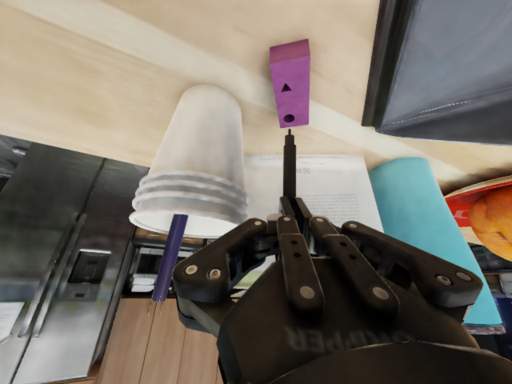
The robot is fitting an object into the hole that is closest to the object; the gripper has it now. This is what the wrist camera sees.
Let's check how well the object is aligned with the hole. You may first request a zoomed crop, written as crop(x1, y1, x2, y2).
crop(220, 110, 320, 210)
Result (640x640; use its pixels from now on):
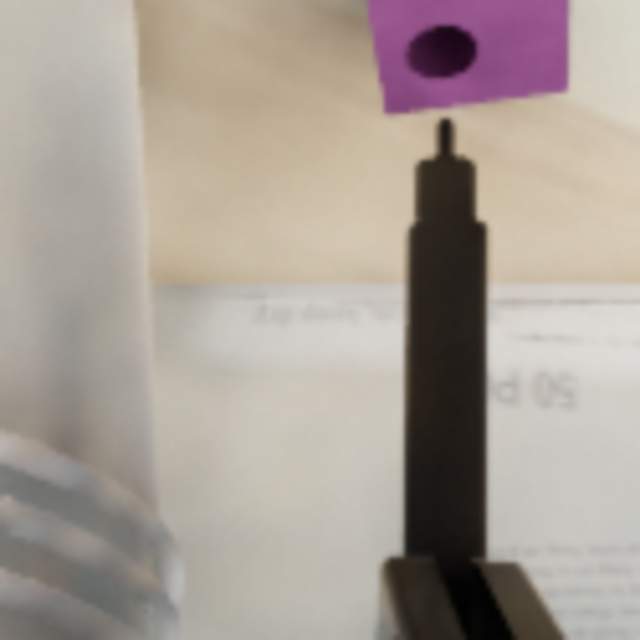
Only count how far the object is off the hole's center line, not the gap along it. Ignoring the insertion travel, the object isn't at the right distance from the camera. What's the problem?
It's too far from the camera.
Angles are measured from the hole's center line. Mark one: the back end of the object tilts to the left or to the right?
left
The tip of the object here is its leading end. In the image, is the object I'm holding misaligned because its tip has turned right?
Yes
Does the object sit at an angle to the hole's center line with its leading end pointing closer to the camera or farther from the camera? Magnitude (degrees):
17° closer
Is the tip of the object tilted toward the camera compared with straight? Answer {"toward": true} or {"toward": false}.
{"toward": true}
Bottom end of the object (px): (445, 119)
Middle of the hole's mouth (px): (441, 53)
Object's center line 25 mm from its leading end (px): (444, 295)
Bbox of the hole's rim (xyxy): [405, 25, 477, 79]
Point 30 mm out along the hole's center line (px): (450, 240)
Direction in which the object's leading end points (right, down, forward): [0.03, -0.99, 0.11]
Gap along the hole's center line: 2.9 mm
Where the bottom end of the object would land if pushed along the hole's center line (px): (444, 103)
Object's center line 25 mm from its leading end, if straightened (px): (452, 270)
